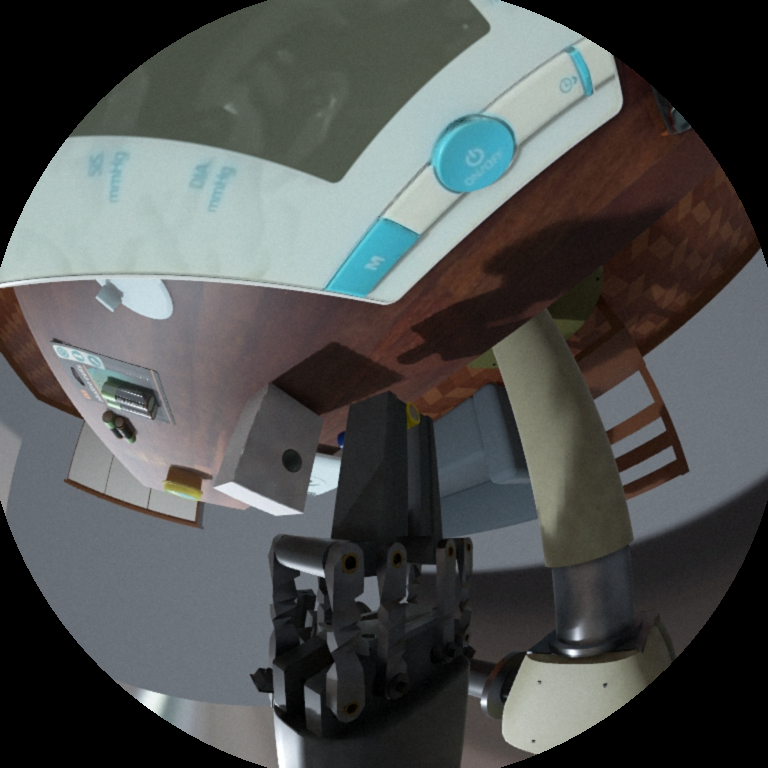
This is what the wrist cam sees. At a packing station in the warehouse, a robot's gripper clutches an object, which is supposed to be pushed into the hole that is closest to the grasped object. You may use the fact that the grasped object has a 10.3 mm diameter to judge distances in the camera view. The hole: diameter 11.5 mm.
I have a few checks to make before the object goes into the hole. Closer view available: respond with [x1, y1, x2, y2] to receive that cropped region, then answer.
[270, 400, 390, 520]
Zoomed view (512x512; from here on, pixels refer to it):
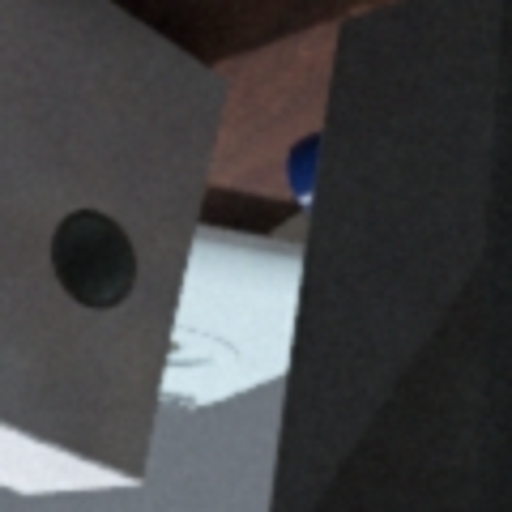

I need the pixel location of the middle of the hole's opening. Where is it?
[94, 259]

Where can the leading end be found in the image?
[307, 181]

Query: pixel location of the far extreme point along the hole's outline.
[125, 248]

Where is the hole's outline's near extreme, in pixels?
[62, 270]

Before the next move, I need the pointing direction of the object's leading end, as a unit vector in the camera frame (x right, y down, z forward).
[-0.78, 0.40, 0.49]

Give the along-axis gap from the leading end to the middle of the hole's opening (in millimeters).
36.3 mm

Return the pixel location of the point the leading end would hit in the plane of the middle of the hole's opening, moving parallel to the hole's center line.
[134, 244]

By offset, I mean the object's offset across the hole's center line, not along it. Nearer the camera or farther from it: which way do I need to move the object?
Nearer the camera.
